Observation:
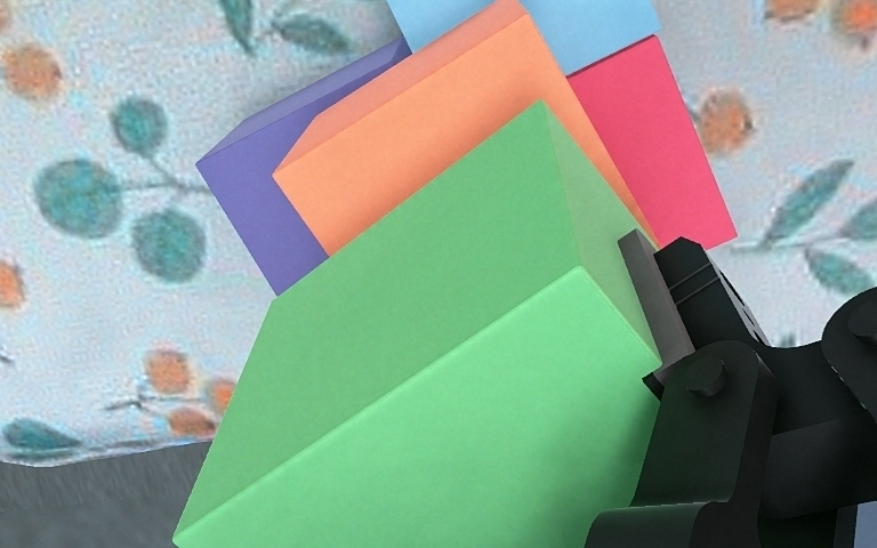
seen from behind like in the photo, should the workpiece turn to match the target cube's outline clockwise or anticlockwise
clockwise
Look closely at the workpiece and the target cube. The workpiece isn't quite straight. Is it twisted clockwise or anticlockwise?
anticlockwise
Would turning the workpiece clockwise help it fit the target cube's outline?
Yes.
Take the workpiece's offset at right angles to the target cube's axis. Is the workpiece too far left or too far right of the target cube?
right
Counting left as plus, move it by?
5 mm
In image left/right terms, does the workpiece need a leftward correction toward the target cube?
Yes
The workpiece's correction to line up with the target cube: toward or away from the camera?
Toward
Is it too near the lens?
No
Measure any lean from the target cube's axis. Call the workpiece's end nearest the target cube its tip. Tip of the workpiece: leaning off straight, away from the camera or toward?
Toward
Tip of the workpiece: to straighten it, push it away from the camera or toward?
Away
